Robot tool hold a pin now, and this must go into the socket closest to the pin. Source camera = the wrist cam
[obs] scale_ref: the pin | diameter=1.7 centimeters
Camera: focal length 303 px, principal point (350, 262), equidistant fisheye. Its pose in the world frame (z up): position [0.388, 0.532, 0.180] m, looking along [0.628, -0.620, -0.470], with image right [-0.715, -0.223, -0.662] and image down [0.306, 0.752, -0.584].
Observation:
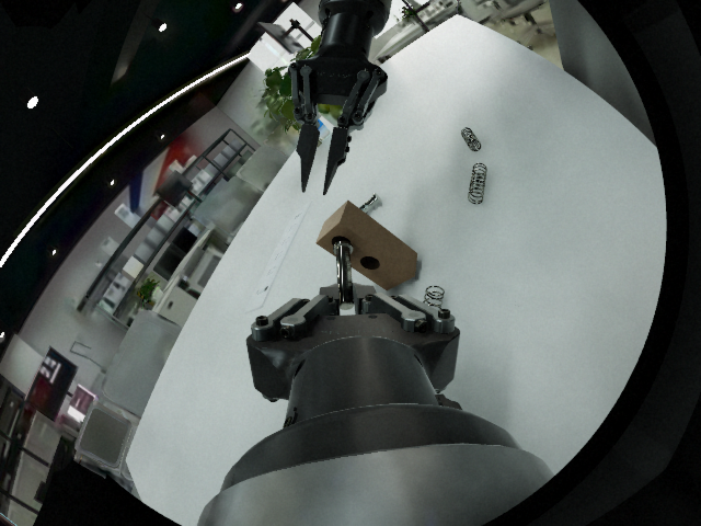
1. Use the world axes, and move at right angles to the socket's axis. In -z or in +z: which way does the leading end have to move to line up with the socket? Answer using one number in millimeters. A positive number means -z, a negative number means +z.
-1.2

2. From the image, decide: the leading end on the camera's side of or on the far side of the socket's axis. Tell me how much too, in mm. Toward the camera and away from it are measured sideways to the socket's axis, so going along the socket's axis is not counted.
Camera's side, 1.0 mm

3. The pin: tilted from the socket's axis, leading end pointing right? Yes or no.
No

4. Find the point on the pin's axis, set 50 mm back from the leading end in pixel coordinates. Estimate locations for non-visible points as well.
(345, 297)

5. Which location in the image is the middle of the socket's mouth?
(341, 243)

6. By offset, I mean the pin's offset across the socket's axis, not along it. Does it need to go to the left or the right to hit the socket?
left

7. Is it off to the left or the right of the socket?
right

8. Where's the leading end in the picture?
(342, 247)

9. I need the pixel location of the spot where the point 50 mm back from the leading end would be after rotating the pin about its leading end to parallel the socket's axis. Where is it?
(326, 295)

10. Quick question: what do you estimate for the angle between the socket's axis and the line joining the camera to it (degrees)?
48.7 deg

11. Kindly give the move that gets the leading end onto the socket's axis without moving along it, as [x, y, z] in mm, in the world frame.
[1.9, 0.0, 1.2]

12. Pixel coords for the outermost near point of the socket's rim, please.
(343, 236)

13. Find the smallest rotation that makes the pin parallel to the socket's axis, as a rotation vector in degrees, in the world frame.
[12, 0, -11]
